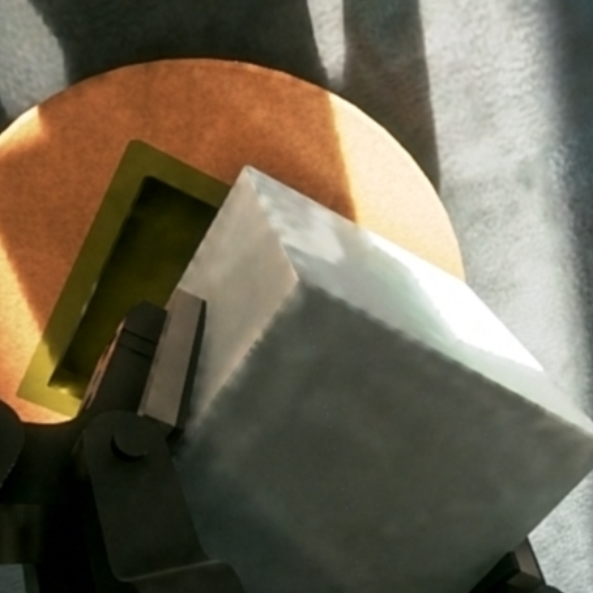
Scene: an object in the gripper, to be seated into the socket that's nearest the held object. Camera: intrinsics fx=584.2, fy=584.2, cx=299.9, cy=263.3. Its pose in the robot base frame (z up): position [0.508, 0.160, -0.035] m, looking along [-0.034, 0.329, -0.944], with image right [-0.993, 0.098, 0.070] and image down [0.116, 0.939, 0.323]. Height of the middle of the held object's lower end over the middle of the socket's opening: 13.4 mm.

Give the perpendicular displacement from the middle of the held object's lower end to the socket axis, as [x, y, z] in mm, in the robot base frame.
[26.0, 5.4, 0.0]
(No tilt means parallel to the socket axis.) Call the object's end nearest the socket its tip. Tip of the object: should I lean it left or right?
Right.
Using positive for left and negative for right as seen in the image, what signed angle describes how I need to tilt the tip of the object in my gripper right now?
-2°
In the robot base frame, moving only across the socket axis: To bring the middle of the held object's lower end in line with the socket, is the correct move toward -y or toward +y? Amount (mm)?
5.4 mm +y
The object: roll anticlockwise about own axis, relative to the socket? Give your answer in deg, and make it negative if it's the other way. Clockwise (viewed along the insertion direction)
-2
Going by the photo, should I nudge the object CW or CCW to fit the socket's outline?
Nudge it 2° CCW.
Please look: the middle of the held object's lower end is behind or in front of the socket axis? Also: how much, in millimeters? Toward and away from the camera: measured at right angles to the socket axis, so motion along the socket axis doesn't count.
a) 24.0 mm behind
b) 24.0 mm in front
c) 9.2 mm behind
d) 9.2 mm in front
d
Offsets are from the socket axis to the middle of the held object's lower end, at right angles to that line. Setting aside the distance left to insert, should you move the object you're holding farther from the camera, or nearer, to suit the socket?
Farther
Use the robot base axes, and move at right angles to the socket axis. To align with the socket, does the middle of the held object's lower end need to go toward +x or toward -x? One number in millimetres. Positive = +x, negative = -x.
26.0
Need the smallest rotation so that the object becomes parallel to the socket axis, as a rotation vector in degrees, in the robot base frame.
[5, 1, 0]
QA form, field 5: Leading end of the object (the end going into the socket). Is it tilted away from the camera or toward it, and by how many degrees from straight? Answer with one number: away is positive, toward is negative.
-4°
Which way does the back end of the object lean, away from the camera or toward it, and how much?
Away from the camera, 4 degrees.
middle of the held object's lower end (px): (294, 329)
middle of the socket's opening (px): (208, 336)
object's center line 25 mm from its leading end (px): (304, 380)
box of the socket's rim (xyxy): [46, 171, 374, 471]
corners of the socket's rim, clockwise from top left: (146, 171), (374, 285), (260, 471), (46, 386)
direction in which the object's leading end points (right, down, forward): [-0.10, -0.40, 0.91]
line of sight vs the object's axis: 30°
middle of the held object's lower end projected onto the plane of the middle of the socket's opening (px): (292, 310)
